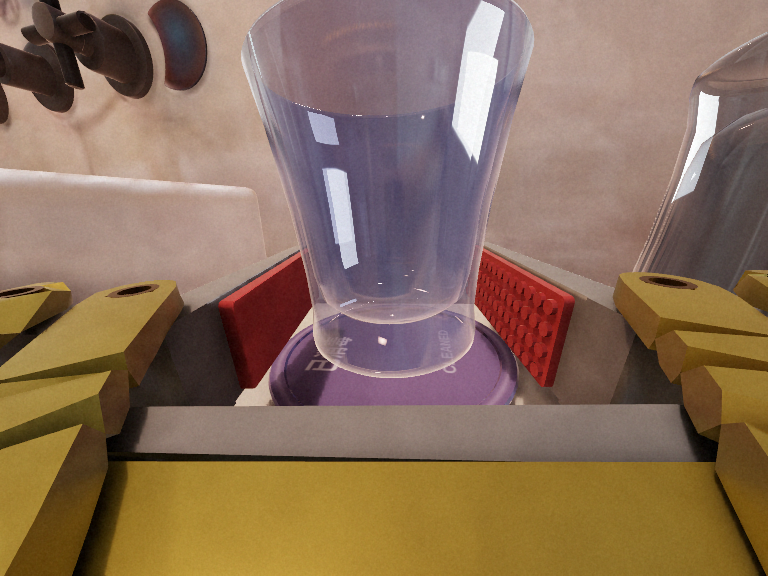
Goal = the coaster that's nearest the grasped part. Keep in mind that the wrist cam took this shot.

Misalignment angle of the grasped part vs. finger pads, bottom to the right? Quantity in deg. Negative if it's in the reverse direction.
1
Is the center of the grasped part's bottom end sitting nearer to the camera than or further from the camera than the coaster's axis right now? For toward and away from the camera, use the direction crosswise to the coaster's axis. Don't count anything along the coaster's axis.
further
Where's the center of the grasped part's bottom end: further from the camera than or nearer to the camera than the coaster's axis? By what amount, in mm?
further, 6.0 mm
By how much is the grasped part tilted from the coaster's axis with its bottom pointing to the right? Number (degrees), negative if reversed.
-1
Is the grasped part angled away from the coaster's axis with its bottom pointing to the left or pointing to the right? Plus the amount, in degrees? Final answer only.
left, 1°
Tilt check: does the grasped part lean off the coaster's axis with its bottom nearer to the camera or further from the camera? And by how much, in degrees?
further, 3°
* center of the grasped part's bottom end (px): (392, 328)
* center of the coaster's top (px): (391, 345)
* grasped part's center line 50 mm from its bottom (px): (389, 199)
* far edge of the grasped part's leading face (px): (391, 298)
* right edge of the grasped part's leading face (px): (468, 326)
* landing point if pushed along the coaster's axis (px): (393, 337)
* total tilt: 4°
